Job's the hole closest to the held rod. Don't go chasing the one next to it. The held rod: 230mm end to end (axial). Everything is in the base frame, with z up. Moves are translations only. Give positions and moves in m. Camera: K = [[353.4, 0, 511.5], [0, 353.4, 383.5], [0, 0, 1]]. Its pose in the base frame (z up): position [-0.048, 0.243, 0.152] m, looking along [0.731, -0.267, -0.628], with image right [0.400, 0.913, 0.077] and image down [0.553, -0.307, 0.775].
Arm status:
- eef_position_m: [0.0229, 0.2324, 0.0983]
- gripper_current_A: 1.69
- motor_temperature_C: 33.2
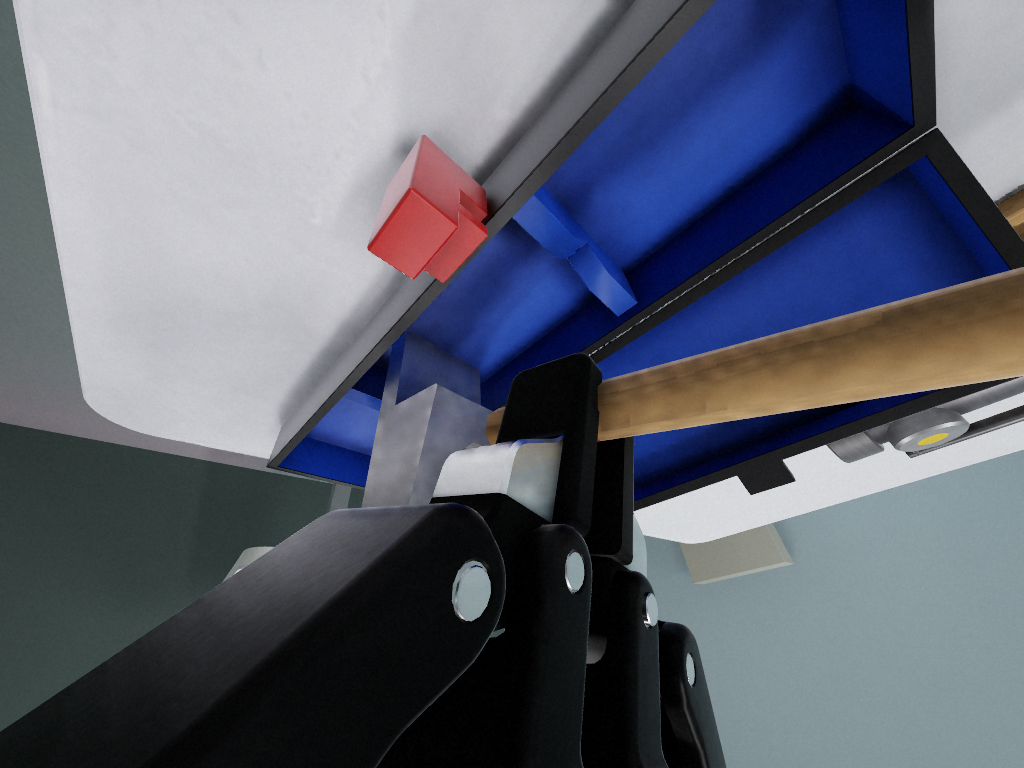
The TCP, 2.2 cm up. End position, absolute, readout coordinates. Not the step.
[0.0229, 0.2324, 0.1203]
